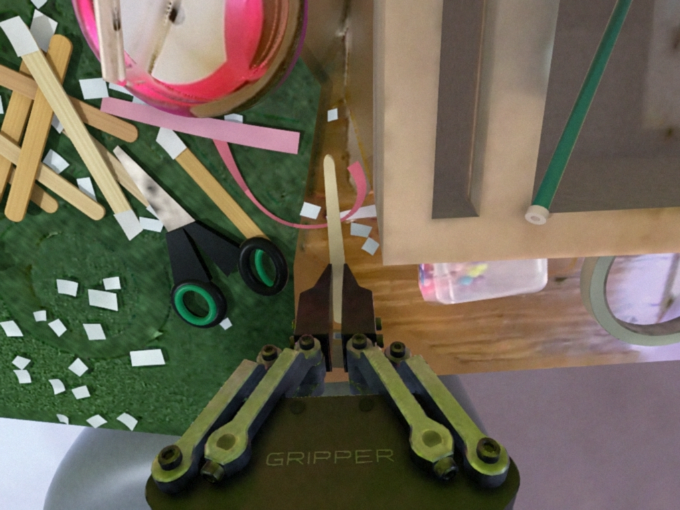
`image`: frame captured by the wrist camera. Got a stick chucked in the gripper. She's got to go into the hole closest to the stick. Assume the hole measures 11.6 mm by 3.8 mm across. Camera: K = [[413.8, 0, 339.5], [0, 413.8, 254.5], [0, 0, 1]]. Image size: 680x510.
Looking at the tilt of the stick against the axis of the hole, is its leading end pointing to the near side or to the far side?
near side

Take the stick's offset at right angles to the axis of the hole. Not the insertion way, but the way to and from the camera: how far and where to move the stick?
1.9 mm closer to the camera

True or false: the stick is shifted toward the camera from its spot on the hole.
False

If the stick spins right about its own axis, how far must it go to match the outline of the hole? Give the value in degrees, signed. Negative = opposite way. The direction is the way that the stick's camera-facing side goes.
-5.7

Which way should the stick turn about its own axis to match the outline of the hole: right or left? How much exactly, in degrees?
5.7 deg left

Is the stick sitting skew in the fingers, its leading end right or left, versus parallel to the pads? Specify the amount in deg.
0.4 deg left
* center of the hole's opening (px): [344, 336]
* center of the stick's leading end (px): [342, 322]
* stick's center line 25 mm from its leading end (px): [340, 295]
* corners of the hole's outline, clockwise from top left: [334, 332], [353, 333], [353, 339], [334, 338]
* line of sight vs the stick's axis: 35.1 deg
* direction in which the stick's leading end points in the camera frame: [0.05, 0.70, 0.72]
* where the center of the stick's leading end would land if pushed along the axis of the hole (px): [343, 333]
